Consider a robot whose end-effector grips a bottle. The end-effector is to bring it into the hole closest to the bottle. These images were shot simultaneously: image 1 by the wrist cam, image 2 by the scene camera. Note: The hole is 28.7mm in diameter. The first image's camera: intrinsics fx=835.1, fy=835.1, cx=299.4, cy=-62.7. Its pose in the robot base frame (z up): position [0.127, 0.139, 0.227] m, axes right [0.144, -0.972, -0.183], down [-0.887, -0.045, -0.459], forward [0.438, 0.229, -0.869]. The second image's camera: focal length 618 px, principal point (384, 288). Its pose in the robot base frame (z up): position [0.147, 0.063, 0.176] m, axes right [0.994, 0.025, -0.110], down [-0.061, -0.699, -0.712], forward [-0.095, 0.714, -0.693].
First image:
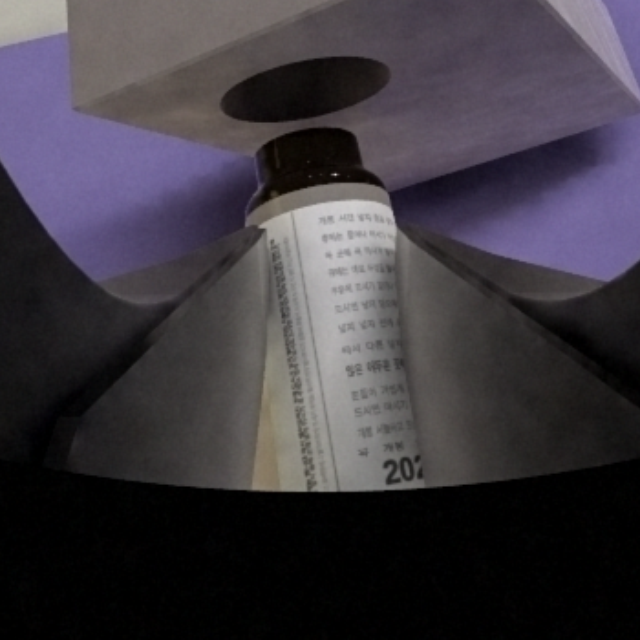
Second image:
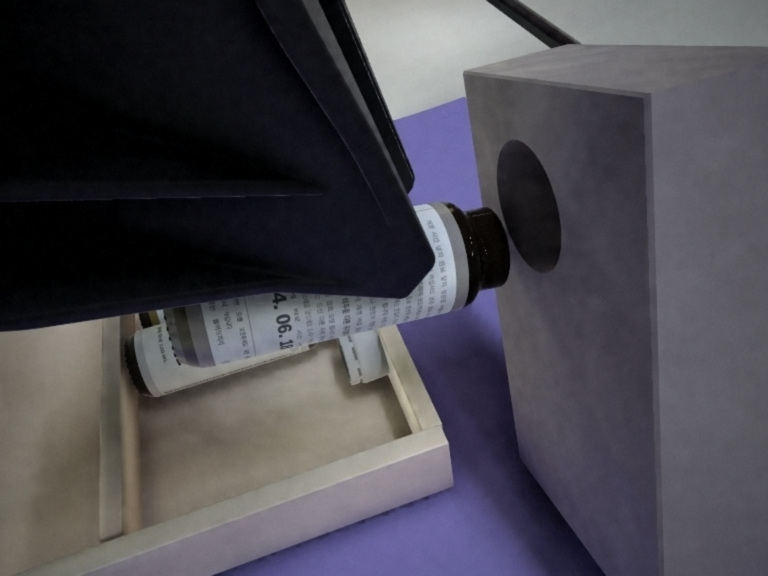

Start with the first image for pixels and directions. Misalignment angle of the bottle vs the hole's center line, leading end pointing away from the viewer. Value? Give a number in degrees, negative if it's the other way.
7
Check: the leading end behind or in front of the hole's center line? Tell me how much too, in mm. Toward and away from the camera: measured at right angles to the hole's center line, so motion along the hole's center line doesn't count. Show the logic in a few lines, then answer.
The first image: leading end at (306, 150), hole at (306, 92)
The second image: leading end at (490, 247), hole at (526, 207)
Let g be the gap along the axis, d the offset away from the first image's camera, and s the offset to the right in the first image
s ≈ -1.9 mm
In the first image it looks 9.8 mm out along the axis: 0.95 g + 0.32 d = 9.8
In the second image it looks 6.3 mm across the axis (down is positive): 0.67 d + 0.74 s = 6.3
Solving: g = 6.4 mm, d = 11.5 mm
Answer: behind, 11.5 mm
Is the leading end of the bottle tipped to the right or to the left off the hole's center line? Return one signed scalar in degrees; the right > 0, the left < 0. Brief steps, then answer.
Leading end at (306, 150)
30 mm back along its center line: (340, 335)
If it were straight, that would be at (341, 338)
The difference has a component of 0.0 px to the right
At about 6.49 px/mm, that's 0.0 / 6.49 = 0.0 mm
Its rear end leans asin(0.0 / 30) = 0° that way
Answer: 0
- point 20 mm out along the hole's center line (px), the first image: (330, 214)
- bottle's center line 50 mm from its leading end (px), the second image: (269, 293)
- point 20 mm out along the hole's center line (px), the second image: (437, 233)
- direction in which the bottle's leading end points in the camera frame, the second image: [0.95, -0.20, 0.24]
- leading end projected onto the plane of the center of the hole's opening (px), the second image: (517, 239)
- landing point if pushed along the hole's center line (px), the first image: (299, 115)
